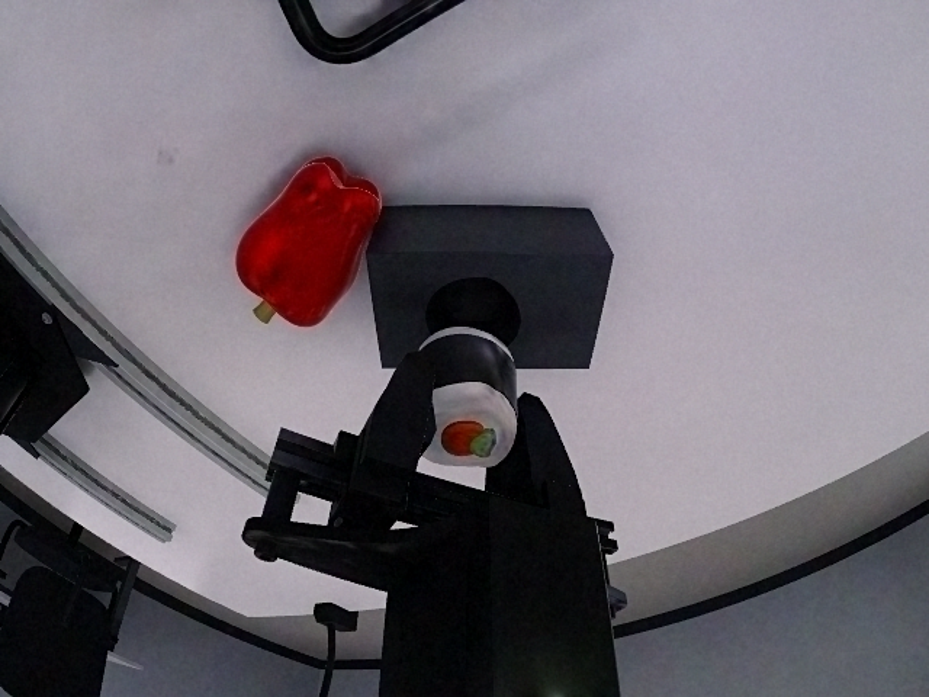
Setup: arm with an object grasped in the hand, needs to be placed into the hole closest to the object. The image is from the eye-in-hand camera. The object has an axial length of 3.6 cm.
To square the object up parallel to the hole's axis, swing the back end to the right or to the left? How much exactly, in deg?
Right, 0.4°
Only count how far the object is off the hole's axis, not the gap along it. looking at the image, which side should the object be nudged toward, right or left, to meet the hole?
right
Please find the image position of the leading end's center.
(465, 363)
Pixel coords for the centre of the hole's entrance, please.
(474, 319)
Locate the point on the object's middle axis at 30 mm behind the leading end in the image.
(464, 432)
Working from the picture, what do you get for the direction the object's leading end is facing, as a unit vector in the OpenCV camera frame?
[0.01, -0.65, 0.76]
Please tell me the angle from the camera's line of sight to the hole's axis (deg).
37.4°
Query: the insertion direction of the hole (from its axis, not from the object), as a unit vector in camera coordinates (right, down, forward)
[0.00, -0.66, 0.76]
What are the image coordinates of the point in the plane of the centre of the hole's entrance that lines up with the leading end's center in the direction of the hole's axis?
(465, 316)
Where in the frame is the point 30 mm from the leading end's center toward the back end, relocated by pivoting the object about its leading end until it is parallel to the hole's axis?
(465, 432)
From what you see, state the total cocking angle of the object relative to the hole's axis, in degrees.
0.4°
